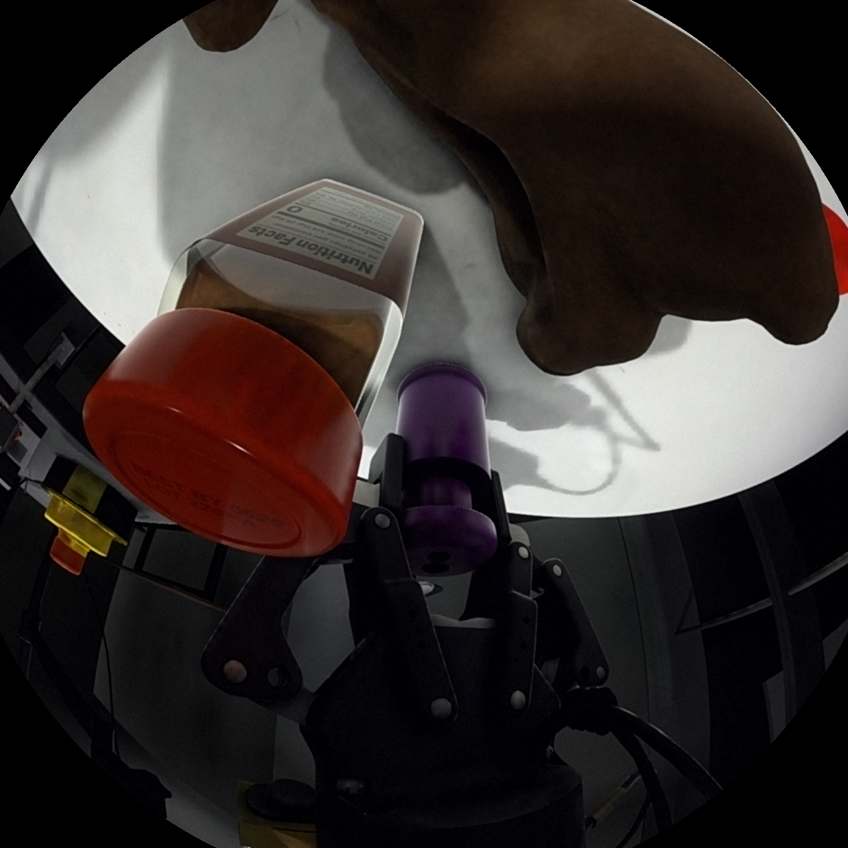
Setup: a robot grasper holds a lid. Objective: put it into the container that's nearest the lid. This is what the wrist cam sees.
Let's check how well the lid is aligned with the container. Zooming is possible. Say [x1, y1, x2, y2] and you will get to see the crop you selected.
[370, 460, 540, 630]
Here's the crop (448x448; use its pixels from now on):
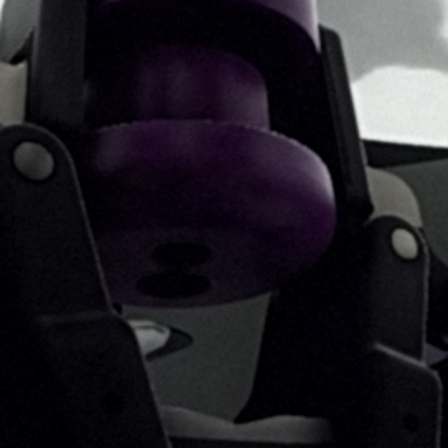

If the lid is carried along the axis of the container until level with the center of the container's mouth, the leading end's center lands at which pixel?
(175, 76)

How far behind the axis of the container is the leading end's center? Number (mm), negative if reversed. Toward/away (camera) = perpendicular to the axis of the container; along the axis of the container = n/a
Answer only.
2

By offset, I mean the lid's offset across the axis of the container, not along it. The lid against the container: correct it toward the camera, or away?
toward the camera

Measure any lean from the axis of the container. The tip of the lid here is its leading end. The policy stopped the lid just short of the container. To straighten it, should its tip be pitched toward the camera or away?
Its tip should be pitched toward the camera.

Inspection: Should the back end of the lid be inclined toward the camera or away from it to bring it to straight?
The back end should be inclined 3.4° away from the camera.

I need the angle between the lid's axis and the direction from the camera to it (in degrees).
58.0°

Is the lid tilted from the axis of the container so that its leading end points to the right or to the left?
Left

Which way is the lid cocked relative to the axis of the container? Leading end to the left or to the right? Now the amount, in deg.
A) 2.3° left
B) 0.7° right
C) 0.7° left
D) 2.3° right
A

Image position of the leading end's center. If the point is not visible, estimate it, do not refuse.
(174, 95)

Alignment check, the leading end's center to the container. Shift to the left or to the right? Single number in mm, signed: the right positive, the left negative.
2

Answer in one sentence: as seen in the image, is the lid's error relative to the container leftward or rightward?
Its error is leftward.

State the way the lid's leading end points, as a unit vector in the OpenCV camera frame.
[0.01, -0.71, 0.70]

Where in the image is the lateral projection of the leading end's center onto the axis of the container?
(185, 89)

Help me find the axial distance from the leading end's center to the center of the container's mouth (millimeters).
4 mm

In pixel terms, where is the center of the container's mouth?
(186, 69)

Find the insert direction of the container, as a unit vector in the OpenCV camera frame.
[0.05, -0.75, 0.66]

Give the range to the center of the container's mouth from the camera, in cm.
13.7 cm

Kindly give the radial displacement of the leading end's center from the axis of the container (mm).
3 mm
